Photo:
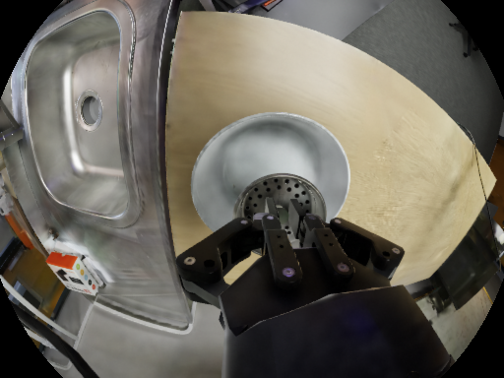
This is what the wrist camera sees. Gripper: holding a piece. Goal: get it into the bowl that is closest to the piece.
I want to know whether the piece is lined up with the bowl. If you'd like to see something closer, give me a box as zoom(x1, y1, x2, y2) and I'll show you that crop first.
zoom(90, 68, 400, 378)
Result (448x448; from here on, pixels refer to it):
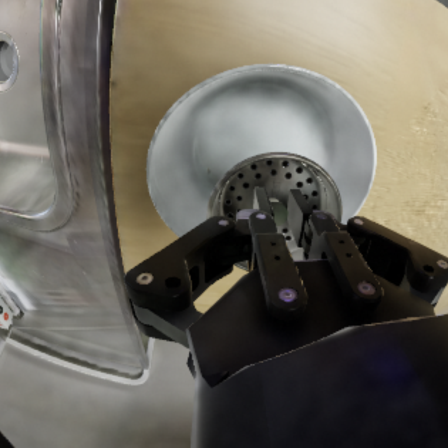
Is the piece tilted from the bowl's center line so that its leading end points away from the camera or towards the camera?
away
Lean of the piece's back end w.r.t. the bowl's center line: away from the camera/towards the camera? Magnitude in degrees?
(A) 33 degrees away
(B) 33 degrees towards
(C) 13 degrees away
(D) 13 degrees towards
D
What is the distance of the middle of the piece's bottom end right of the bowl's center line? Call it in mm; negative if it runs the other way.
1.3
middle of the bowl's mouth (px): (266, 186)
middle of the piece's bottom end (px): (272, 204)
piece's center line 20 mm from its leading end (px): (275, 218)
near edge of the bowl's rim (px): (239, 69)
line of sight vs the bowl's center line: 35 degrees
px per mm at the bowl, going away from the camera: 1.1
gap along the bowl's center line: 25.7 mm
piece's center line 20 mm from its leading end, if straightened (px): (276, 224)
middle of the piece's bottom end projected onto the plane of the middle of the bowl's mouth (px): (267, 182)
